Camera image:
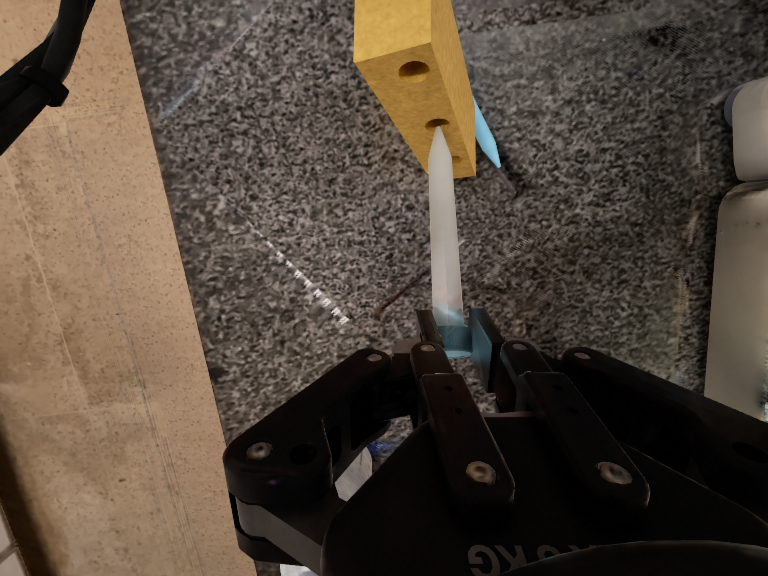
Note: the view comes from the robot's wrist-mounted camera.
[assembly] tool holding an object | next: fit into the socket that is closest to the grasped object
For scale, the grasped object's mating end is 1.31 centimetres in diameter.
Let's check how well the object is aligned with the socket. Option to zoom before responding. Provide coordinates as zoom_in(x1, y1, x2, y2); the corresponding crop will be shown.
zoom_in(380, 100, 510, 230)
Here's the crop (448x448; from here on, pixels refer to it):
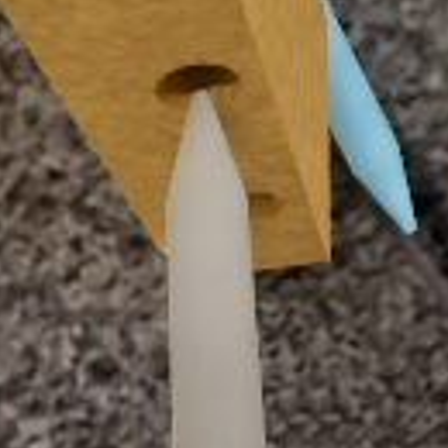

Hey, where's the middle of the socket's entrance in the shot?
(199, 88)

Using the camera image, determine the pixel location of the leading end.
(200, 97)

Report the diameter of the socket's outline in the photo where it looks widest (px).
89 px

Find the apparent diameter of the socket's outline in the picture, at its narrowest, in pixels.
47 px

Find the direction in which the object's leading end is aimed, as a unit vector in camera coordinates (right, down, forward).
[0.01, -0.94, 0.35]

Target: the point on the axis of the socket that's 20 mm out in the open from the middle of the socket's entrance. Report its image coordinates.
(199, 200)

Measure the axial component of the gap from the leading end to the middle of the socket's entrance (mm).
1.6 mm

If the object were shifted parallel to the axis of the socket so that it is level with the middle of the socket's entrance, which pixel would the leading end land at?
(200, 88)

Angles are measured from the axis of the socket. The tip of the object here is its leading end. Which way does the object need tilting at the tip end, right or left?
Right

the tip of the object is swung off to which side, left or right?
left

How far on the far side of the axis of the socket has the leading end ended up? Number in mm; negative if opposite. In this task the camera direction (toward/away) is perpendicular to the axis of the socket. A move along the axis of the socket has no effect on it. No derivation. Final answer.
0.0

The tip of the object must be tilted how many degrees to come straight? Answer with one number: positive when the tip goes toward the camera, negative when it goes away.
+15°

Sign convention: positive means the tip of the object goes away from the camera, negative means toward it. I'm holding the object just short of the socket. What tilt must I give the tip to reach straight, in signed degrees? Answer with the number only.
-15
